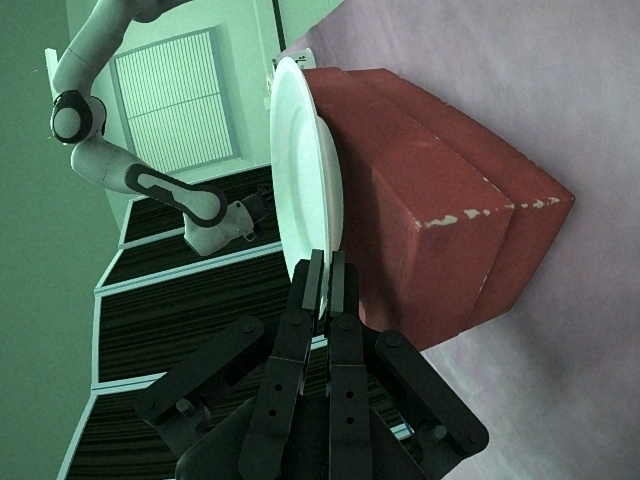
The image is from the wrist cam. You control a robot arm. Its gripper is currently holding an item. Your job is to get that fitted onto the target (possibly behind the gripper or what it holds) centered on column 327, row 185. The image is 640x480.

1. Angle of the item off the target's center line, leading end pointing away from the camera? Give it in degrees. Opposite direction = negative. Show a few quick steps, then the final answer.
If it were straight, the item would be seen about 78° from end-on
It's seen about 76° from end-on
Its back end leans 78 - 76 = 2° toward the camera, so its leading end points away from the camera
=> 2

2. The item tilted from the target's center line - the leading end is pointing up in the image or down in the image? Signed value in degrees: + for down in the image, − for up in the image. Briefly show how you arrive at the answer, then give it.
Leading end at (319, 187)
20 mm back along its center line: (291, 190)
If it were straight, that would be at (291, 193)
The difference has a component of 3.4 px up in the image
At about 1.47 px/mm, that's 3.4 / 1.47 = 2.3 mm
Its back end leans asin(2.3 / 20) = 7° that way, so its leading end points down in the image
=> 7
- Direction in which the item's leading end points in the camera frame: [0.96, -0.14, 0.23]
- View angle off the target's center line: 77 deg
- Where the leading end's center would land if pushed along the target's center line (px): (332, 184)
